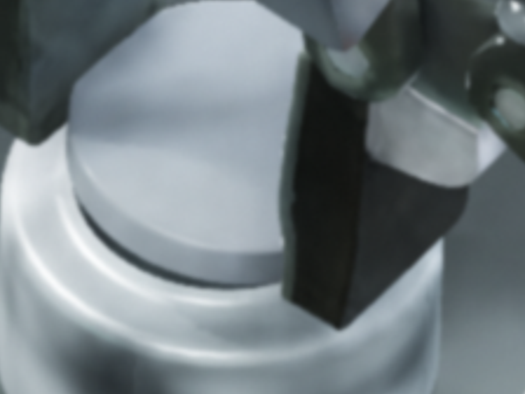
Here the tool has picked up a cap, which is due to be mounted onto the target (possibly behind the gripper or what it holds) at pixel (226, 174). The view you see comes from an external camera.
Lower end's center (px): [238, 159]
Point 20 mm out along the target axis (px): [233, 38]
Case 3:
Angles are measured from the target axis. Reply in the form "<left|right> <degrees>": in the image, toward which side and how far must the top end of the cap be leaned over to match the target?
left 2
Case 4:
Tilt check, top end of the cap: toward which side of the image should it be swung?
Left
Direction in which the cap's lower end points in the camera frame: [-0.07, 0.71, 0.70]
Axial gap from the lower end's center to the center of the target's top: 5.3 mm
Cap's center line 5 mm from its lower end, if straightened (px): [240, 125]
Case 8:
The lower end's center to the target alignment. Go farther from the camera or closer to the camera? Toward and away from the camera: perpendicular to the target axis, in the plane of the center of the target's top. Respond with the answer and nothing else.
Farther
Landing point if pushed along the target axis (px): [236, 195]
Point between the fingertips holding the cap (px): [223, 171]
